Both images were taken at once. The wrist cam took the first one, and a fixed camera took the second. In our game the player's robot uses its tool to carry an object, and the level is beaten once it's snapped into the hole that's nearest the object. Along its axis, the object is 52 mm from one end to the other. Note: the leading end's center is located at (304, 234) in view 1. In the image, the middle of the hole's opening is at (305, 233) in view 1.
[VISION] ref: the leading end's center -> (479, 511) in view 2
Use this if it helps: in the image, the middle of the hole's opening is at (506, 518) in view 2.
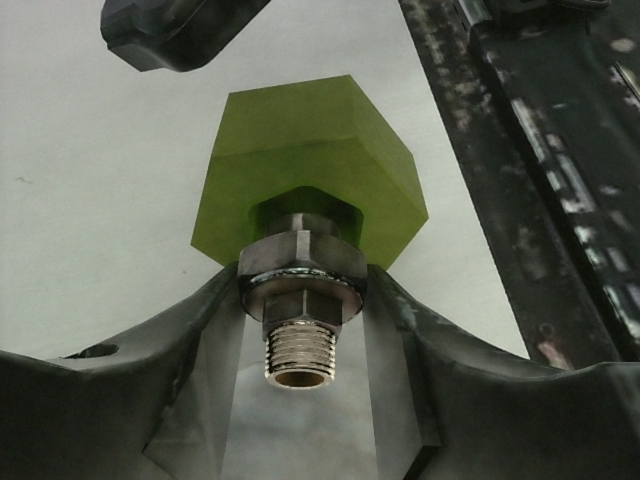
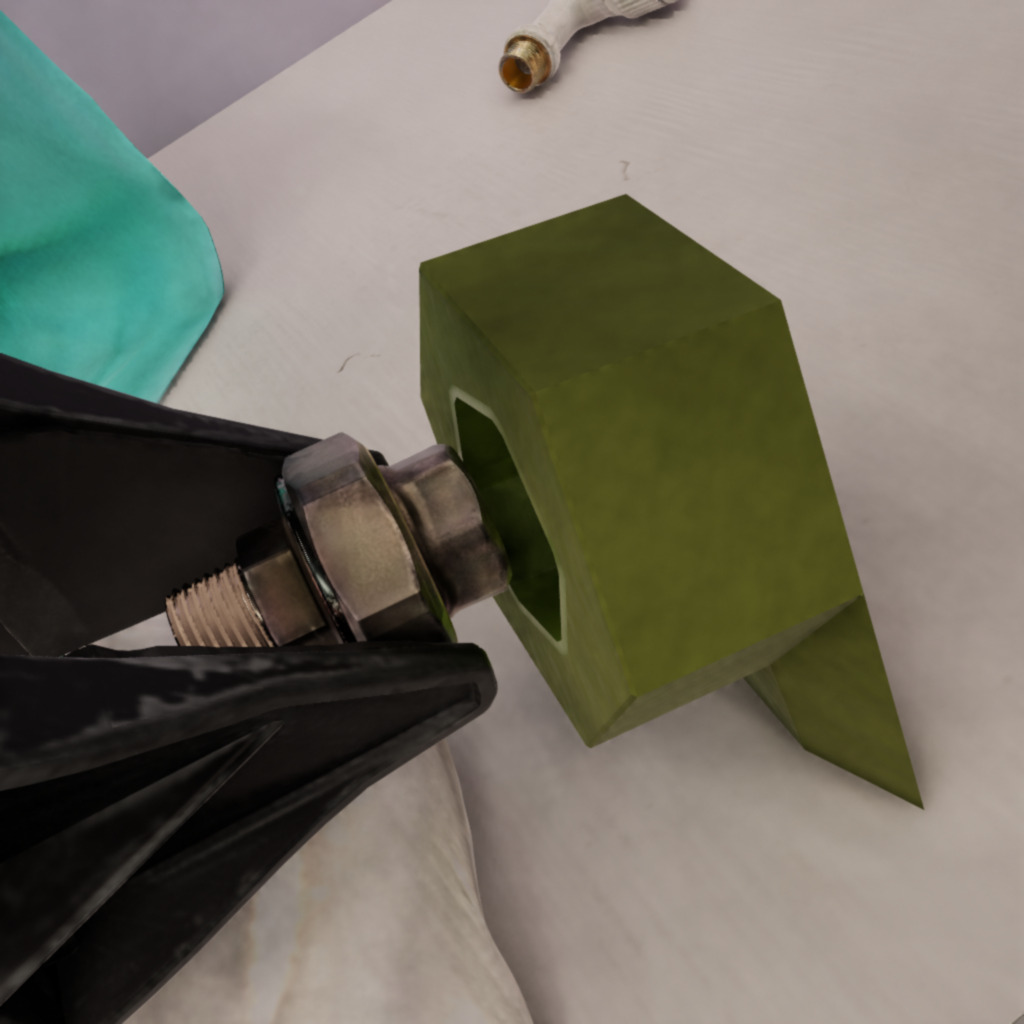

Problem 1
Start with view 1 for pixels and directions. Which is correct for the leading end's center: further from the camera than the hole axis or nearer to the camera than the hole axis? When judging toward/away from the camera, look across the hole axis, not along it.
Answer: nearer
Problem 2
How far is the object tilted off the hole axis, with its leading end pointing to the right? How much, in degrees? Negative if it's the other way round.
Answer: 0
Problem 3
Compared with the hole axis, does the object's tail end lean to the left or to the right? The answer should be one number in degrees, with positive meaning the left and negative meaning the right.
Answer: 0
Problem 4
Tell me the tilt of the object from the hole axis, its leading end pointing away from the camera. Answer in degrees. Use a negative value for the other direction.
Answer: -6
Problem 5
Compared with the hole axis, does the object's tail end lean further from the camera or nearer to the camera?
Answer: further
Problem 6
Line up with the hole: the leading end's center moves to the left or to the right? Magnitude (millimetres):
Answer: 0 mm
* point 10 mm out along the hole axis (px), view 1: (305, 253)
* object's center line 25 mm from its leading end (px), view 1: (302, 296)
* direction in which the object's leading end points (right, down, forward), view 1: [0.00, -0.80, 0.60]
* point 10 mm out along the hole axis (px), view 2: (453, 540)
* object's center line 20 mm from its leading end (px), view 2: (371, 563)
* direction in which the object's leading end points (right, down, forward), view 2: [0.89, -0.43, 0.13]
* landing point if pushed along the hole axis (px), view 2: (503, 502)
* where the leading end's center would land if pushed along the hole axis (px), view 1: (304, 225)
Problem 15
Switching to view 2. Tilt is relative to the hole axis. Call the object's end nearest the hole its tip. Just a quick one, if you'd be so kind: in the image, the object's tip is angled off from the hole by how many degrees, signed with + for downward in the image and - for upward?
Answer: -4°
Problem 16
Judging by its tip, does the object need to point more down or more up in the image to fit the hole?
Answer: down
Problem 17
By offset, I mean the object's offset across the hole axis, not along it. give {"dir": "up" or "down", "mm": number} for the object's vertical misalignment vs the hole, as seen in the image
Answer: {"dir": "up", "mm": 3}
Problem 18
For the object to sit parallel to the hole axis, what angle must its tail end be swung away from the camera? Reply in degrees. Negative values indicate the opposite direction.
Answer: -5
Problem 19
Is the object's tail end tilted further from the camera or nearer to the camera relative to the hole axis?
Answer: further
